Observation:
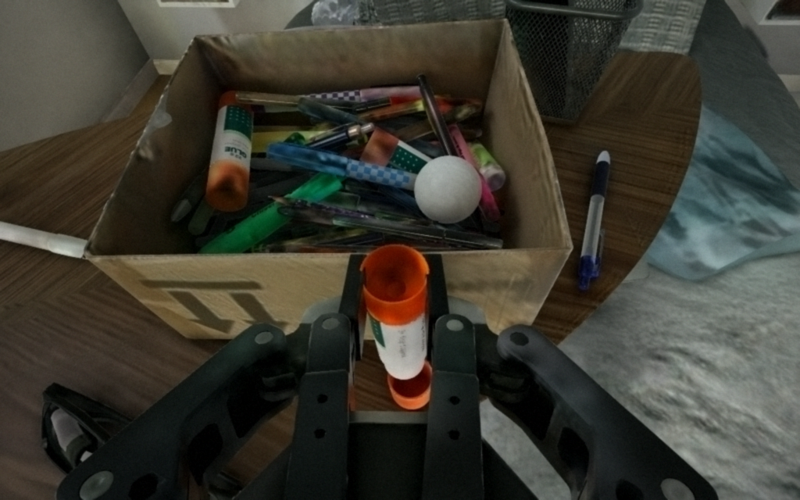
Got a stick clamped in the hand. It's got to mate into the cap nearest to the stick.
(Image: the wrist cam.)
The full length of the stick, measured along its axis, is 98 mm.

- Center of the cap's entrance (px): [410, 375]
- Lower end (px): [404, 358]
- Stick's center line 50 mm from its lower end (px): [400, 324]
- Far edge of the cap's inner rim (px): [407, 355]
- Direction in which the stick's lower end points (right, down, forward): [0.05, 0.55, 0.83]
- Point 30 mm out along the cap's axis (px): [407, 358]
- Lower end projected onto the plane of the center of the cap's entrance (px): [404, 361]
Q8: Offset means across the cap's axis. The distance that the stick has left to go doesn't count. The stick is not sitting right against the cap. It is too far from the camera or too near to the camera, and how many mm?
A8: Too far from the camera, by 8.6 mm.
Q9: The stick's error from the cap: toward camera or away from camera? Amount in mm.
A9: Away from camera, 8.6 mm.
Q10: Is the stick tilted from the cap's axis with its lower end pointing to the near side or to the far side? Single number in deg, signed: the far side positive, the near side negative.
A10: 1
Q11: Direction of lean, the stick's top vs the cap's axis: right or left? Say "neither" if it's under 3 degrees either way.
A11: neither
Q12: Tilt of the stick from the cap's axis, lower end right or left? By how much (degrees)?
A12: Left, 1 degree
